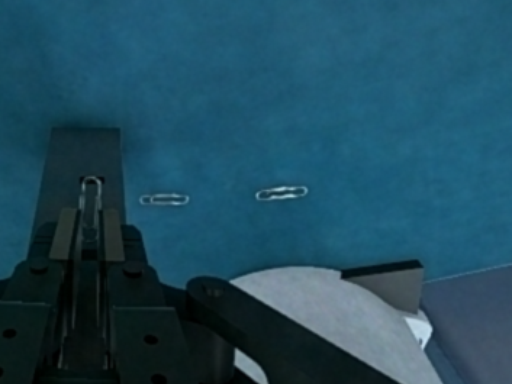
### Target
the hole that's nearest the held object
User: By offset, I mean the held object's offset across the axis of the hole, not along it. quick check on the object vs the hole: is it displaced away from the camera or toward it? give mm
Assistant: away from the camera, 2 mm

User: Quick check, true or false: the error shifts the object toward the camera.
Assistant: False

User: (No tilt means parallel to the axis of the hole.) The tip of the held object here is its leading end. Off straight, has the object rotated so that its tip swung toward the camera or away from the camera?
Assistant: Toward the camera

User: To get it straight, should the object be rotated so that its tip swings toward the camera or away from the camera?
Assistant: Away from the camera
